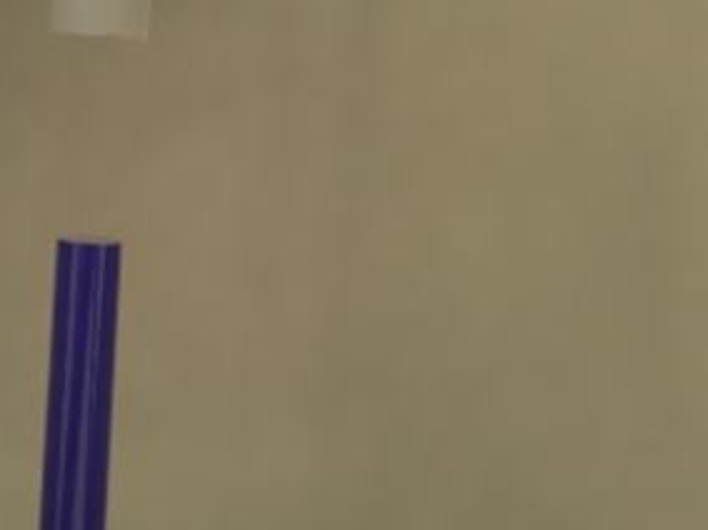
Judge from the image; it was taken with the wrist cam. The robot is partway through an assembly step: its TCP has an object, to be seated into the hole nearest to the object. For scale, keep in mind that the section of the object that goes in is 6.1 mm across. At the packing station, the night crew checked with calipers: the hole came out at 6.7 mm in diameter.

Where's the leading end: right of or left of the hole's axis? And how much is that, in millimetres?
0.1 mm right
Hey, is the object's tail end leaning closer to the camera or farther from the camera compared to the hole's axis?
Closer
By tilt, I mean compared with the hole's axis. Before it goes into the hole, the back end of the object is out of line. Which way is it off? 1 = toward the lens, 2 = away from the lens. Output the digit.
1
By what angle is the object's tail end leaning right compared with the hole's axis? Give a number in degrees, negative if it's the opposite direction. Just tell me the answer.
0
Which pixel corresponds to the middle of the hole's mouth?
(98, 35)
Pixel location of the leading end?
(89, 239)
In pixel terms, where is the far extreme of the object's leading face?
(89, 235)
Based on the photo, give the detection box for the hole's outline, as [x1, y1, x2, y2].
[58, 32, 138, 37]
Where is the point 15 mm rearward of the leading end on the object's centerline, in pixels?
(79, 400)
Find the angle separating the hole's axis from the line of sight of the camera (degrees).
90
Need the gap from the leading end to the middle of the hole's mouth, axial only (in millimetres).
18.5
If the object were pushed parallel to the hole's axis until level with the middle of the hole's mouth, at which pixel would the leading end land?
(100, 35)
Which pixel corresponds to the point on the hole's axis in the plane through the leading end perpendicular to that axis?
(87, 247)
